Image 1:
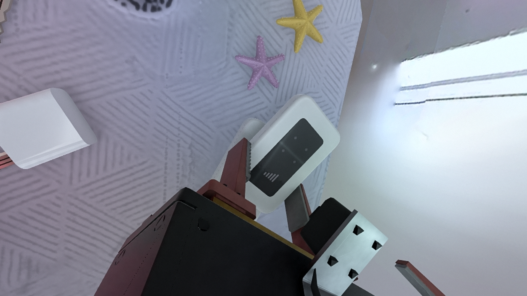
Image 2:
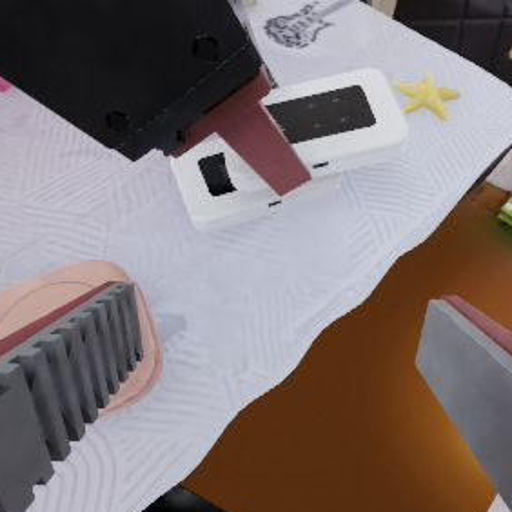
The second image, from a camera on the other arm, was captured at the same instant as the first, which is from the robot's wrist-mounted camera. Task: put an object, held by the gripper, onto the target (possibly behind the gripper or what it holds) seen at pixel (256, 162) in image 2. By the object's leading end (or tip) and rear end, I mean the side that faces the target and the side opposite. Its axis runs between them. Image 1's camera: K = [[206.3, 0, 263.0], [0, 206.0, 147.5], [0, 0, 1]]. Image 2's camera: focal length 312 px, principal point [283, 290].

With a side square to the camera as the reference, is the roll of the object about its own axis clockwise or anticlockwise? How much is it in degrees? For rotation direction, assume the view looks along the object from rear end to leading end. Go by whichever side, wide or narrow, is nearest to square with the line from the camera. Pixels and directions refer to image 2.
Anticlockwise, 11 degrees

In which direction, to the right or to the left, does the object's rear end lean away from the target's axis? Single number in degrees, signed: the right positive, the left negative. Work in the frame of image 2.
-6

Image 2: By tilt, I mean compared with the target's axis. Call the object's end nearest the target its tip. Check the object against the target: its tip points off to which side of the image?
Right

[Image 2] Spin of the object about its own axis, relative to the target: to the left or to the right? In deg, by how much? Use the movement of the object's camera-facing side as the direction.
Left, 12 degrees

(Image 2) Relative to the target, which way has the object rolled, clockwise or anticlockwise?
Clockwise

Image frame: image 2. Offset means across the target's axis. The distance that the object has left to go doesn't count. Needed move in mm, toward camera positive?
6.1 mm

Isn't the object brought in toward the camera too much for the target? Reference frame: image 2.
No

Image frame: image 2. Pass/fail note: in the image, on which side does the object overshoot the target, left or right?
Right

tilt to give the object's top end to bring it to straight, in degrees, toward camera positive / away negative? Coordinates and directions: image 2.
-3°

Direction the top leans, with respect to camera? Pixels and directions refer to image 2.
Toward the camera.
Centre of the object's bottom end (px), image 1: [279, 153]
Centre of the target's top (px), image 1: [251, 176]
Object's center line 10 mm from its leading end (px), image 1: [284, 157]
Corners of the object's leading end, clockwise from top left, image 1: [298, 89], [335, 135], [263, 209], [217, 173]
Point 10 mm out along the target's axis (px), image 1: [255, 180]
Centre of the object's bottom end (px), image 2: [308, 138]
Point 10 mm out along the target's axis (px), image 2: [255, 148]
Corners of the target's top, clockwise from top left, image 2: [166, 151], [307, 112], [347, 173], [193, 223]
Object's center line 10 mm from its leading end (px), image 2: [308, 123]
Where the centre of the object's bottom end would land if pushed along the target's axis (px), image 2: [307, 155]
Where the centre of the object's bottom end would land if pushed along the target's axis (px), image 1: [274, 150]
